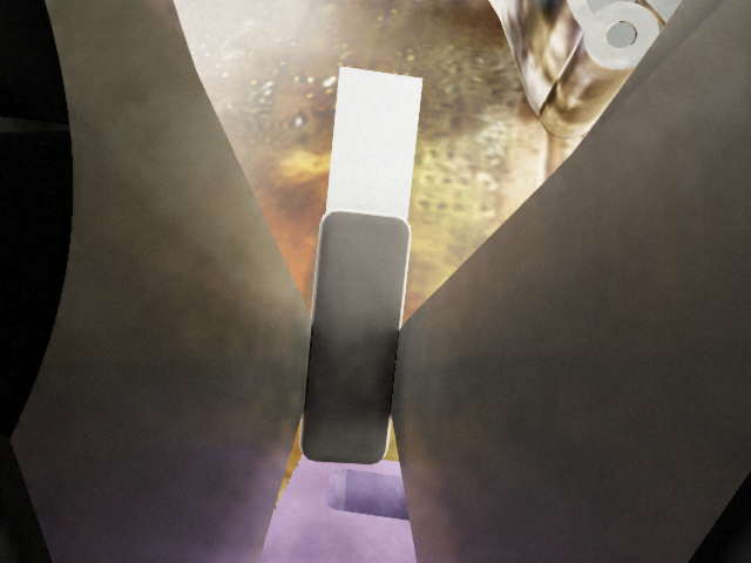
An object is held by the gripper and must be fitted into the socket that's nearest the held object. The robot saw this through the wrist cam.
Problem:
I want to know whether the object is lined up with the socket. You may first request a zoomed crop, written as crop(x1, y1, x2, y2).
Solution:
crop(60, 103, 520, 563)
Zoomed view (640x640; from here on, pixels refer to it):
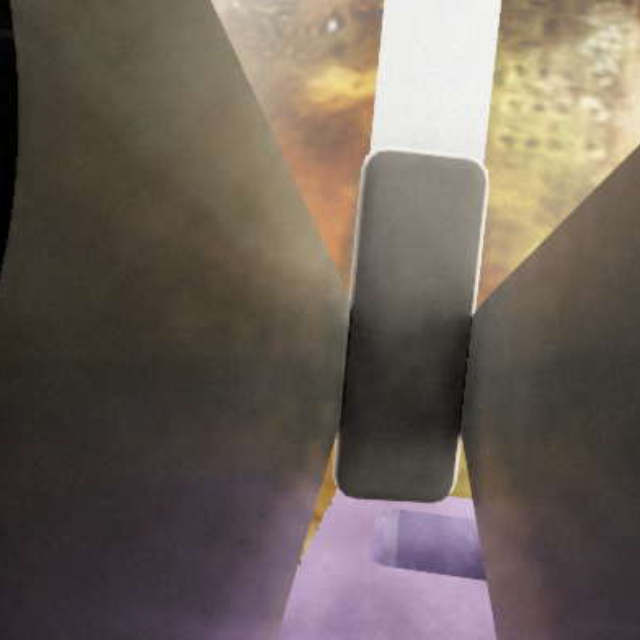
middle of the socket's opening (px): (442, 542)
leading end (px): (392, 491)
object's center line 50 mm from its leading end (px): (423, 190)
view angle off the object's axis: 62 deg
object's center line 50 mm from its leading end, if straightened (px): (417, 189)
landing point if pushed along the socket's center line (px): (389, 539)
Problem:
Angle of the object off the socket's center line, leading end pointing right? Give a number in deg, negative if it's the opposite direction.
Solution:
-1
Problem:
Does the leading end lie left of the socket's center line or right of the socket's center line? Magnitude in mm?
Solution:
left, 9.0 mm
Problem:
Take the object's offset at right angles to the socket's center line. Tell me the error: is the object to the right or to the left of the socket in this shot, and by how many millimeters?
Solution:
To the left, 9.0 millimeters
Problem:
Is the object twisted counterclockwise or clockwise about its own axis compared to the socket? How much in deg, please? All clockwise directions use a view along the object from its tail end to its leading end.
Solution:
counterclockwise, 10 deg
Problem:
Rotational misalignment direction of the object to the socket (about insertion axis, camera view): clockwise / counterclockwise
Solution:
counterclockwise
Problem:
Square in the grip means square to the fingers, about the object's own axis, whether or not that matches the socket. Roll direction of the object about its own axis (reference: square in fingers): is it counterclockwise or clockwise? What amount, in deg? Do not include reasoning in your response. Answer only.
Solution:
counterclockwise, 1 deg
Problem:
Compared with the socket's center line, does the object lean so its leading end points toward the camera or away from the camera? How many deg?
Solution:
toward, 3 deg
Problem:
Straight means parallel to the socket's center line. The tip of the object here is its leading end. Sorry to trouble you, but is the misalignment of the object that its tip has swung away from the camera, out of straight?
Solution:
No
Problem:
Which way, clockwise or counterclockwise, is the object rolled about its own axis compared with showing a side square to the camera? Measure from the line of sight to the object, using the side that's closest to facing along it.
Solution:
counterclockwise
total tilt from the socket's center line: 3 deg
